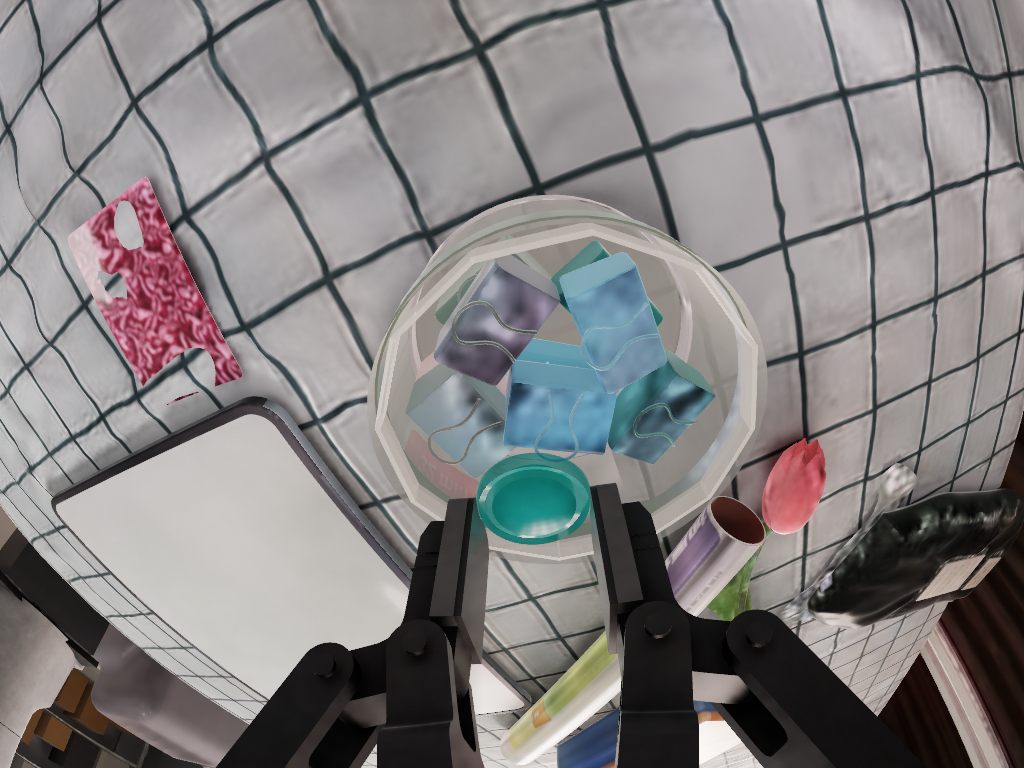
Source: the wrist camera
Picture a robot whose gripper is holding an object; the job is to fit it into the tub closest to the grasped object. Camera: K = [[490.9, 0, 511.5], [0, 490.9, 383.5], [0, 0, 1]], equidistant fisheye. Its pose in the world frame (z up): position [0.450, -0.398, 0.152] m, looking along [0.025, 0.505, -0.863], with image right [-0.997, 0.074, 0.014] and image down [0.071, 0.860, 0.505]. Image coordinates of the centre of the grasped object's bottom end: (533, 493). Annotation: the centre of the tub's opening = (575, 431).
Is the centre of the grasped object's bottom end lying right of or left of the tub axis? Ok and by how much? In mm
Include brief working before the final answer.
Leading end at (533, 493), tub at (575, 431)
Gap along the axis ≈ 0.4 mm
Pushed straight in, it lands at (533, 492)
Its miss has a component of 48.9 px left
Scale that way ≈ 4.03 px/mm
Offset = 48.9 / 4.03 = 12.1 mm
Final answer: 12.1 mm left

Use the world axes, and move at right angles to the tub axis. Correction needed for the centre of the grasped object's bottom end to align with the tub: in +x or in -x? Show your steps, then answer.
Move right ≈ 12.2 mm, along [-1.00, -0.07, 0.00]
Move away from the camera ≈ -18.0 mm, along [-0.07, 1.00, 0.00]
x: 12.2 × -1.0 + -18.0 × -0.07 = -10.9 mm
Final answer: -x

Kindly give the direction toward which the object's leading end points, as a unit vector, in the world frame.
[-0.02, 0.00, -1.00]

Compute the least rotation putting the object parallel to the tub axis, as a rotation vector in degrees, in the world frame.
[0, -1, 0]

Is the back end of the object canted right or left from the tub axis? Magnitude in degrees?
1 degree left

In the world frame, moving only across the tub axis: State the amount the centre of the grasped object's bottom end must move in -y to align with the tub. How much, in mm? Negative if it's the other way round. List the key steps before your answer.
Move right ≈ 12.2 mm, along [-1.00, -0.07, 0.00]
Move away from the camera ≈ -18.0 mm, along [-0.07, 1.00, 0.00]
y: 12.2 × -0.07 + -18.0 × 1.0 = -18.9 mm
Final answer: 18.9

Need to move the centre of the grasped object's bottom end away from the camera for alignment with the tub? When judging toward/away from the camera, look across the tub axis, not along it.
No

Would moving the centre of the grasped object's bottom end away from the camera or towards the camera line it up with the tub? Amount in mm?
18.0 mm towards

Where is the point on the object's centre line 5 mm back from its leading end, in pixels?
(534, 507)

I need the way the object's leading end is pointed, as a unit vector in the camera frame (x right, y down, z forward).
[0.01, -0.51, 0.86]

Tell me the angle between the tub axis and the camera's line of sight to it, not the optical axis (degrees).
37
